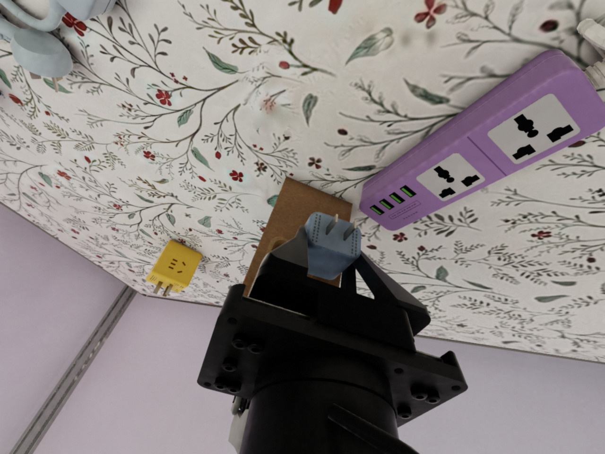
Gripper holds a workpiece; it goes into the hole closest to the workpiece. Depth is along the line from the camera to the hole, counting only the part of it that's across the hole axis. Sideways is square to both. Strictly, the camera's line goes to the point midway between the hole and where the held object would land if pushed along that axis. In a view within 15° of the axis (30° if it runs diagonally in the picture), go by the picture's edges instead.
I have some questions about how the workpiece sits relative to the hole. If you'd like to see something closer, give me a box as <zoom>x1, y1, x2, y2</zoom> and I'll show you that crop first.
<zoom>230, 210, 360, 340</zoom>
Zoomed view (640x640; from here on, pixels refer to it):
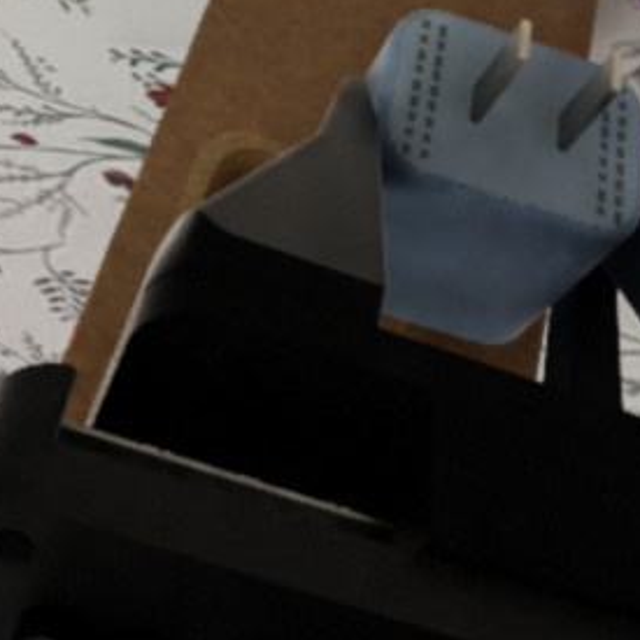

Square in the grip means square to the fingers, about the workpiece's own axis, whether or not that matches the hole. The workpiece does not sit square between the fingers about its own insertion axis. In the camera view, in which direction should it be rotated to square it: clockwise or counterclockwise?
Clockwise

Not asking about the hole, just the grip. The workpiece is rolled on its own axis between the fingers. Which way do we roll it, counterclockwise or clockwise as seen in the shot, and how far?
Clockwise, 2.4°

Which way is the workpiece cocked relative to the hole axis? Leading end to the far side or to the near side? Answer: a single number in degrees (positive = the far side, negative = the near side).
-0.5

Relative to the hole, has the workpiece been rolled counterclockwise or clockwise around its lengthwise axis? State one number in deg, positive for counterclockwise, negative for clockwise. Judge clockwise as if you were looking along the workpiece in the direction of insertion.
4.6

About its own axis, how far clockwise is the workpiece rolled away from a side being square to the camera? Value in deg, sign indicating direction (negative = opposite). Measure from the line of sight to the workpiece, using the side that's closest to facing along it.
-26.7
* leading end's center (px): [417, 242]
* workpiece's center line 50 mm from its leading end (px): [555, 74]
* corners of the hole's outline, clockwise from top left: [226, 135], [431, 214], [396, 365], [172, 282]
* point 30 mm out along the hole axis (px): [362, 162]
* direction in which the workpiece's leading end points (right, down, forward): [-0.31, 0.53, 0.79]
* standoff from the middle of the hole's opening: 18 mm
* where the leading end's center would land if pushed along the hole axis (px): [380, 288]
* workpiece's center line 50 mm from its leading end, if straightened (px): [551, 75]
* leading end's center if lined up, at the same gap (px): [340, 197]
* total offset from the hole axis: 14 mm
